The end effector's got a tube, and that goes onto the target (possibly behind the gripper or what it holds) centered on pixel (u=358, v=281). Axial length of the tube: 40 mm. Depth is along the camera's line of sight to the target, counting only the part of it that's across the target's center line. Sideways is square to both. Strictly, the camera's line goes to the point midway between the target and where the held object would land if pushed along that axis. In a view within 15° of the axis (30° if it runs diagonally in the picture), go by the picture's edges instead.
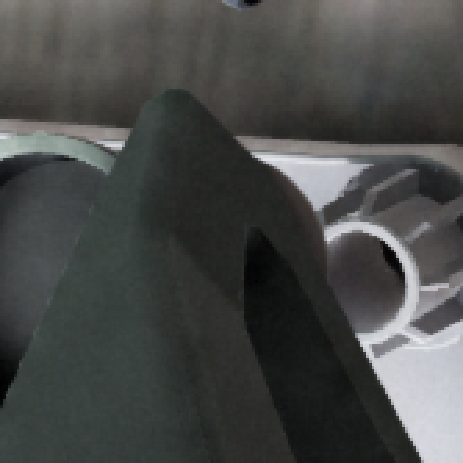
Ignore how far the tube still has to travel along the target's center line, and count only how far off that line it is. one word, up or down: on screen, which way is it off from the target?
up
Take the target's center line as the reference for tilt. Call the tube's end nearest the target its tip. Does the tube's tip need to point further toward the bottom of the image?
No
